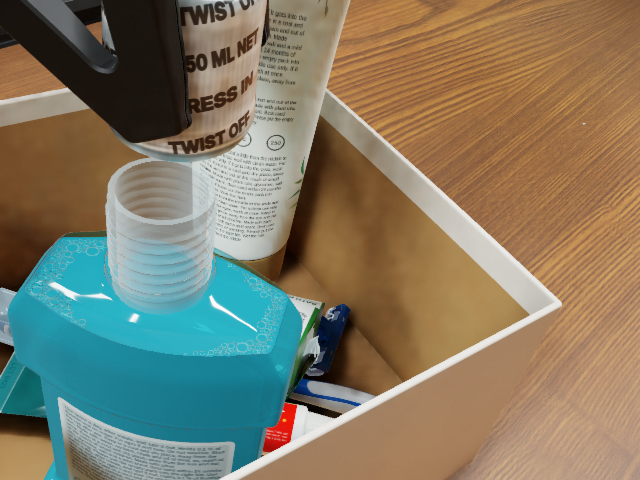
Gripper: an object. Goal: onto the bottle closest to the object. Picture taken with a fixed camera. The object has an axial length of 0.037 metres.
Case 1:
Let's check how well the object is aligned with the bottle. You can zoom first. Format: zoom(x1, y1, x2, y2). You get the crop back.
zoom(0, 0, 350, 350)
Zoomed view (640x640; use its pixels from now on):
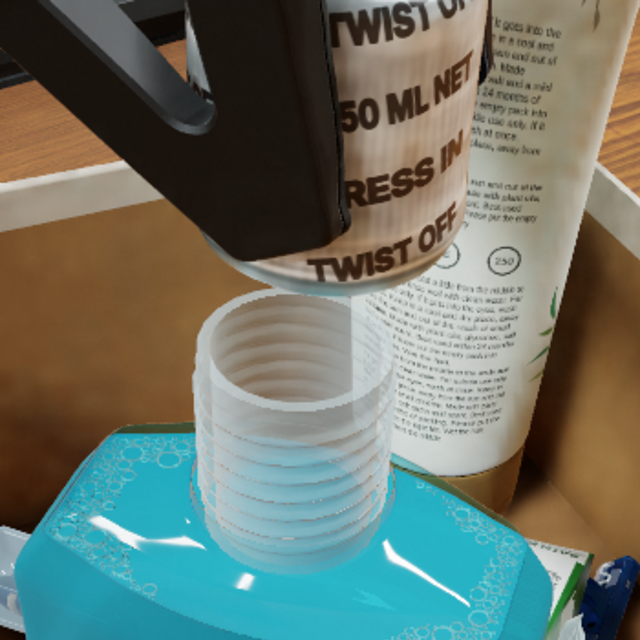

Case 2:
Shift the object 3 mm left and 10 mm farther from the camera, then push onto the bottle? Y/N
No. That move goes the wrong way. Move the object 3 mm left and 10 mm closer to the camera. Then slide it straight on.

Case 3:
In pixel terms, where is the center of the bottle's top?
(296, 345)

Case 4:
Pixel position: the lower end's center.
(326, 222)

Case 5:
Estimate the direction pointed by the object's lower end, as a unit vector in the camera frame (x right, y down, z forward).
[-0.18, 0.71, 0.68]

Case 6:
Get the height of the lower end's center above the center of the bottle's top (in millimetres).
11

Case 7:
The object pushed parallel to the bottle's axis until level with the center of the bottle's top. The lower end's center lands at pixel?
(324, 295)
